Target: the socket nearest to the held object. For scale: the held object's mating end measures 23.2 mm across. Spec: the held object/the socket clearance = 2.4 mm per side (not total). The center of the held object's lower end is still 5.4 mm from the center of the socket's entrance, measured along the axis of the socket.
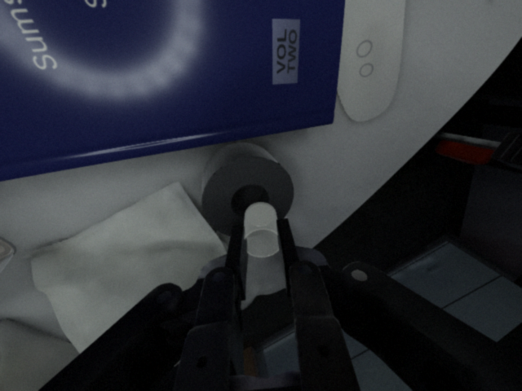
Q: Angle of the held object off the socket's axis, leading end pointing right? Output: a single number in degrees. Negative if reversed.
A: 12.2
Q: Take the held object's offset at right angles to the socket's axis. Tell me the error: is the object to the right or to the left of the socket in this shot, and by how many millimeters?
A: To the right, 2.9 millimeters
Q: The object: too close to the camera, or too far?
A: Too far
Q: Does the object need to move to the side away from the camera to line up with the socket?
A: No
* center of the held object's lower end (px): (260, 214)
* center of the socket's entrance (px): (250, 202)
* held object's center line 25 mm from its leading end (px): (261, 239)
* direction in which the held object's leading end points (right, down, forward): [-0.04, -0.51, 0.86]
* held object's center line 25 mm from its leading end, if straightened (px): (270, 237)
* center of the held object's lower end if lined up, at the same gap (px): (252, 205)
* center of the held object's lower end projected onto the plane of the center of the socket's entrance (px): (258, 210)
